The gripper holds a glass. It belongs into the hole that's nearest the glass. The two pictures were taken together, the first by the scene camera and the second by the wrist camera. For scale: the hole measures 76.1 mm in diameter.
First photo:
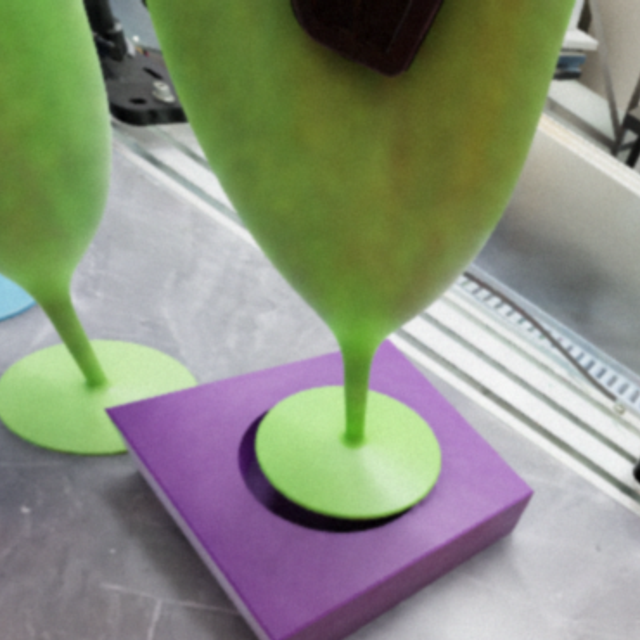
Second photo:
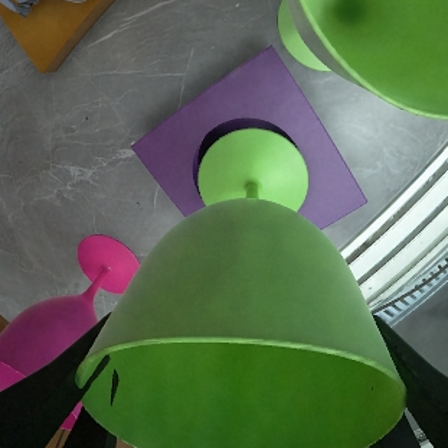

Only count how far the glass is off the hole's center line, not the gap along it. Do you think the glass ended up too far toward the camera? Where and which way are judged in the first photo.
No

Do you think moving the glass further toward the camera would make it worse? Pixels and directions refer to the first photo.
No

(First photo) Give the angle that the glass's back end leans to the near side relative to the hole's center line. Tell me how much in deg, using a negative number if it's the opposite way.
-1

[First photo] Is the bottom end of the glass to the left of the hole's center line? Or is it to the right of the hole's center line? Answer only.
right

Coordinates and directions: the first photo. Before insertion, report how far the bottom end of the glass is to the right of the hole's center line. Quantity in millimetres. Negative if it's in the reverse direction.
5.7
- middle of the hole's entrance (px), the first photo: [340, 458]
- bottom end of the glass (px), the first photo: [354, 449]
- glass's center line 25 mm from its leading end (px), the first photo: [355, 404]
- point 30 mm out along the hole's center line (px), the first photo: [339, 404]
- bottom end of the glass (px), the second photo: [253, 182]
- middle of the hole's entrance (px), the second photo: [247, 173]
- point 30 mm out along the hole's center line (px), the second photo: [244, 191]
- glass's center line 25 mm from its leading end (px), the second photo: [252, 198]
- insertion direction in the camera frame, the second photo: [0.01, -0.31, 0.95]
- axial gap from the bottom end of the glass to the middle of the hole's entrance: 2.2 mm
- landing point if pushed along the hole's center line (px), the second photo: [253, 181]
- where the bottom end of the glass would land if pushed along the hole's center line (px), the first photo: [354, 452]
